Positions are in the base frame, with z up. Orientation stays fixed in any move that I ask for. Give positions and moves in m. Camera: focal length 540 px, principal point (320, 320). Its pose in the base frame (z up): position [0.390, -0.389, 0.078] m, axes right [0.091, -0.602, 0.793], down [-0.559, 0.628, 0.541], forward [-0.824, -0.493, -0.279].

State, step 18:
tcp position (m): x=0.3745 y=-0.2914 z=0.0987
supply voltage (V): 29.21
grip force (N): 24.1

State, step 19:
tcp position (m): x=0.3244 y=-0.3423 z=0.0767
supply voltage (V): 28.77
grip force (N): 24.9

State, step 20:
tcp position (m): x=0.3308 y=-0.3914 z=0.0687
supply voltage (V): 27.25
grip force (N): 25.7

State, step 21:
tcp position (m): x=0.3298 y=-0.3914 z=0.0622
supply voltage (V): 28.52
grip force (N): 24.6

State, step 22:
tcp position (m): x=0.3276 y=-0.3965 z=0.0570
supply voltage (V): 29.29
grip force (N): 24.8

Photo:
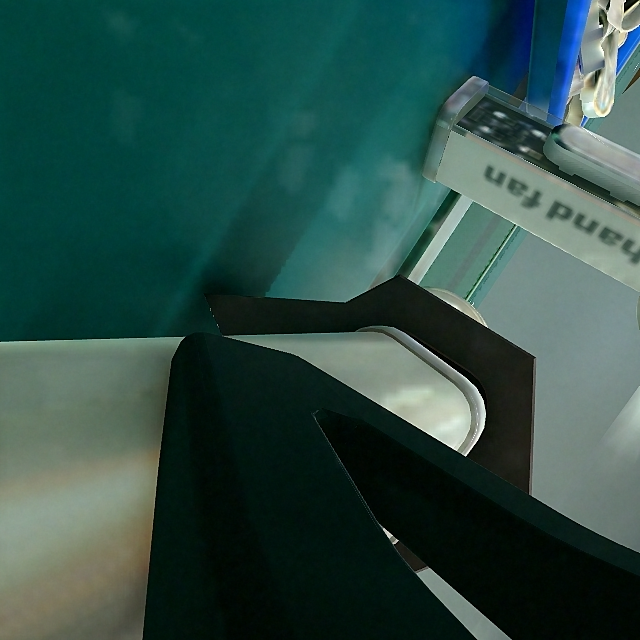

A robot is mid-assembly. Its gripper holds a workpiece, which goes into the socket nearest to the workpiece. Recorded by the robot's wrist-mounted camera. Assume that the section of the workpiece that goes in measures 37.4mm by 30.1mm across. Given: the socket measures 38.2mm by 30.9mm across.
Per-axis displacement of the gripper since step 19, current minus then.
x=0.0032 y=-0.0542 z=-0.0197
